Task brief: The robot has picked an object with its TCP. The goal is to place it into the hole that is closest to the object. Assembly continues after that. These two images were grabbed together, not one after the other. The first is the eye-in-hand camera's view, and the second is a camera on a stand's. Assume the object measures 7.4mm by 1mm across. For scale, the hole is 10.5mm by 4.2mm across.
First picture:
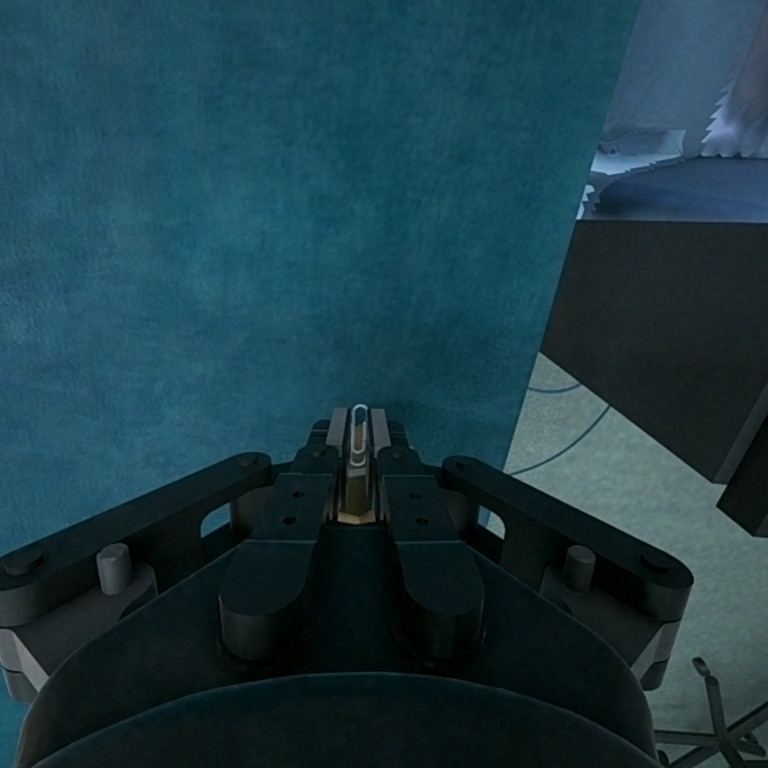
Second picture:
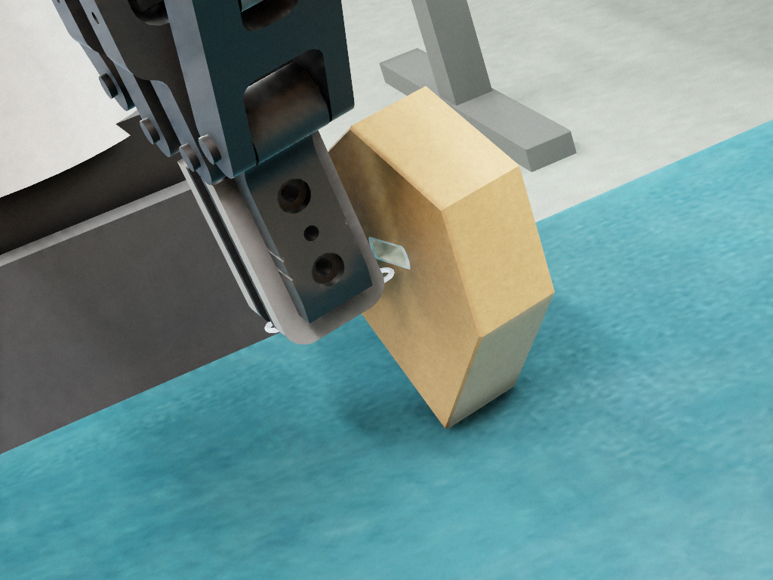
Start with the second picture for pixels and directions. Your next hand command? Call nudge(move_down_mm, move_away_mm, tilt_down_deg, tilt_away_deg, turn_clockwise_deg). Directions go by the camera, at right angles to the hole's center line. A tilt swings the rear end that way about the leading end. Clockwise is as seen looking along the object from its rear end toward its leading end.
nudge(-3.2, -0.9, 4, -10, 5)
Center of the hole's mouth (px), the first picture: (359, 471)
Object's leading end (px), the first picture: (357, 466)
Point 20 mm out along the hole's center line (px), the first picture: (351, 429)
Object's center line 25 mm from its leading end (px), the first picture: (359, 411)
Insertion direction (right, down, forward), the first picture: [0.14, 0.91, 0.39]
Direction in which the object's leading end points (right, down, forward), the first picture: [-0.05, 0.93, 0.37]
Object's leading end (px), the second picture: (392, 269)
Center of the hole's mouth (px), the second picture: (389, 252)
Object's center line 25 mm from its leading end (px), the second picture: (280, 324)
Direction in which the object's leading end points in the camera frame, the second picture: [0.86, -0.43, 0.28]
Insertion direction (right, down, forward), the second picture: [0.77, -0.46, 0.44]
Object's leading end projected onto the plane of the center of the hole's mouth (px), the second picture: (395, 267)
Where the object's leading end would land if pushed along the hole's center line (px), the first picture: (358, 467)
